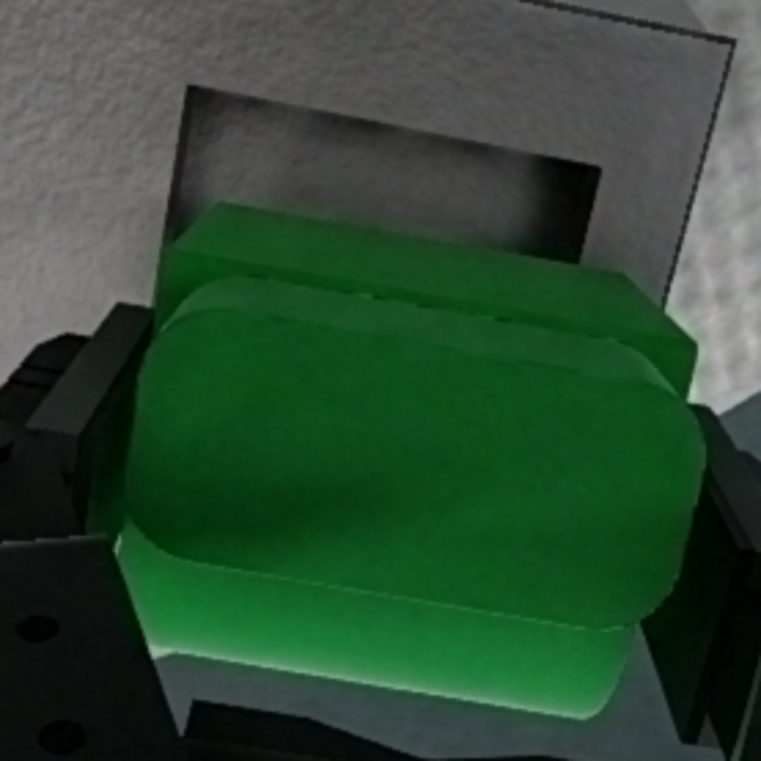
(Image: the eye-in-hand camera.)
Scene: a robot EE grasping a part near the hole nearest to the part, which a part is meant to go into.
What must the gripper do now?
Tilt the part's back end 4 degrees to the far side, pivoting on its leading end. Move the part 5.3 mm left and 14.6 mm to the near side. Then push it straight in.

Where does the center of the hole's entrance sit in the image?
(357, 316)

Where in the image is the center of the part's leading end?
(387, 426)

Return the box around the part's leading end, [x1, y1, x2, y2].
[157, 200, 626, 637]

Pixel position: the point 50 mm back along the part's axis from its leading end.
(388, 590)

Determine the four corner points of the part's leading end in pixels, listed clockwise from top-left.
(216, 200), (626, 273), (546, 637), (157, 572)

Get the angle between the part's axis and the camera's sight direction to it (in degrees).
20 degrees

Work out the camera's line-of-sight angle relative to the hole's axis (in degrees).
18 degrees

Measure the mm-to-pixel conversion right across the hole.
6.6

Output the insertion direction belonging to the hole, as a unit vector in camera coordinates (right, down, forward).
[0.00, -0.22, 0.97]

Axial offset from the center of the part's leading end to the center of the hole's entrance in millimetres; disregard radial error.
7.0 mm

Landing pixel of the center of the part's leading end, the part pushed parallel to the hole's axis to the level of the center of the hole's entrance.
(387, 407)

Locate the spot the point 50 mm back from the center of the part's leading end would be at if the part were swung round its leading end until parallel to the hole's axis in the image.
(384, 622)
